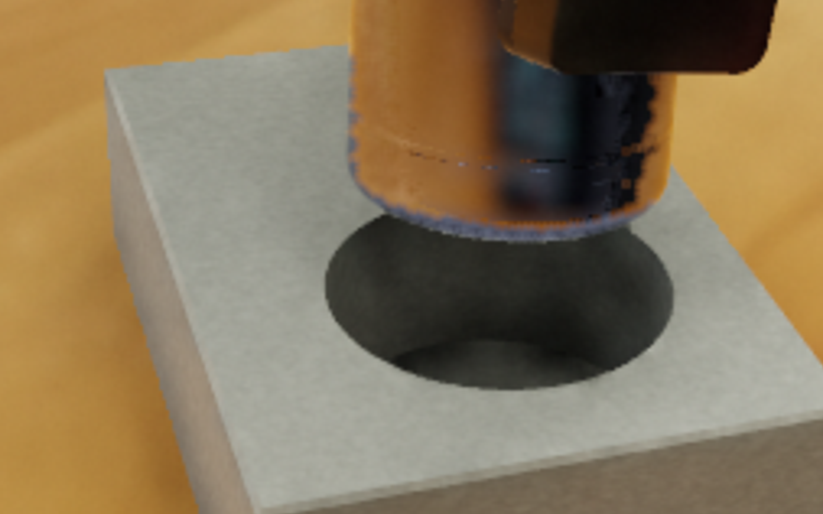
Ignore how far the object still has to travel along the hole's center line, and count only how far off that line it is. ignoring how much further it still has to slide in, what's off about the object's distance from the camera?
it's too far

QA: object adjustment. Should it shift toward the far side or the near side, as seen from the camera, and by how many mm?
Near side, 1.9 mm

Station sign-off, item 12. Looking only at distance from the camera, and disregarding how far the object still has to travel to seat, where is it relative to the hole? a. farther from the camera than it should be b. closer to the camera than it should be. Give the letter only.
a

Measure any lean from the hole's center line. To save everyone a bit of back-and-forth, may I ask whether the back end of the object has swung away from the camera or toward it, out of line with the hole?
Away
